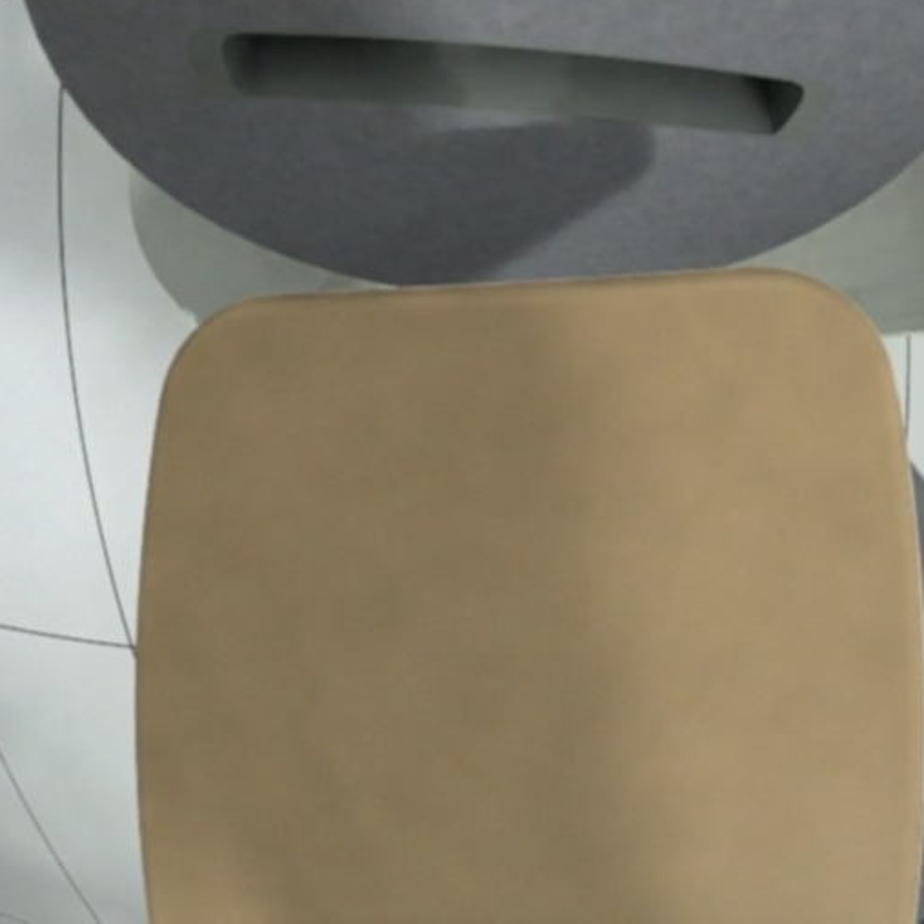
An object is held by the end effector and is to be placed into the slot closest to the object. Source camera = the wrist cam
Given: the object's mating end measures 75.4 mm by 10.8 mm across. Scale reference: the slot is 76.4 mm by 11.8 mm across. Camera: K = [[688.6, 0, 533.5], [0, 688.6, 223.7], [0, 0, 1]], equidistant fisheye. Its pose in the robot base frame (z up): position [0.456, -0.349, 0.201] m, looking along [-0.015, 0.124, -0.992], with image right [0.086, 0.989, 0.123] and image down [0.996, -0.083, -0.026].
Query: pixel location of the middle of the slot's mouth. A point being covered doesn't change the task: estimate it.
(521, 81)

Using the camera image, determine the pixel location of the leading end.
(504, 293)

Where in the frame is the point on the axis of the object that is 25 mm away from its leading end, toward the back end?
(502, 542)

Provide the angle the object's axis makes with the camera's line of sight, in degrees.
68

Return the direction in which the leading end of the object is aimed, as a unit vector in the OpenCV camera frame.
[0.00, -0.88, 0.47]

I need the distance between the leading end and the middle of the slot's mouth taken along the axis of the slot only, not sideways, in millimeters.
29.1

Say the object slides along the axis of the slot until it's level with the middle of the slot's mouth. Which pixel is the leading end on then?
(507, 80)

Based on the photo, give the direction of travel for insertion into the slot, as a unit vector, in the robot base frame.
[-0.87, 0.12, -0.48]

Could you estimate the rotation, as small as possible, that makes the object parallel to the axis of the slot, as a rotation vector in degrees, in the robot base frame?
[0, -3, 0]

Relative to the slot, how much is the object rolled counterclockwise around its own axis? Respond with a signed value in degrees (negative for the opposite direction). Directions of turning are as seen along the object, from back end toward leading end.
16

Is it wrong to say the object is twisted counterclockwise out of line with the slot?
No

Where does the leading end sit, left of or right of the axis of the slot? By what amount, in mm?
1.7 mm left

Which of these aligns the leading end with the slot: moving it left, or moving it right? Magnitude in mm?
1.7 mm right

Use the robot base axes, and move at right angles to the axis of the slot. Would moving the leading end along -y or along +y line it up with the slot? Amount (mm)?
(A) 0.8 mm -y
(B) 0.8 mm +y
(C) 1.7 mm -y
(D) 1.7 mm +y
D

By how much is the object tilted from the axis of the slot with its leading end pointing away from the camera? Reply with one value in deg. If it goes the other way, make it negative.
-3

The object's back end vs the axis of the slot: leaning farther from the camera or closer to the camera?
Farther
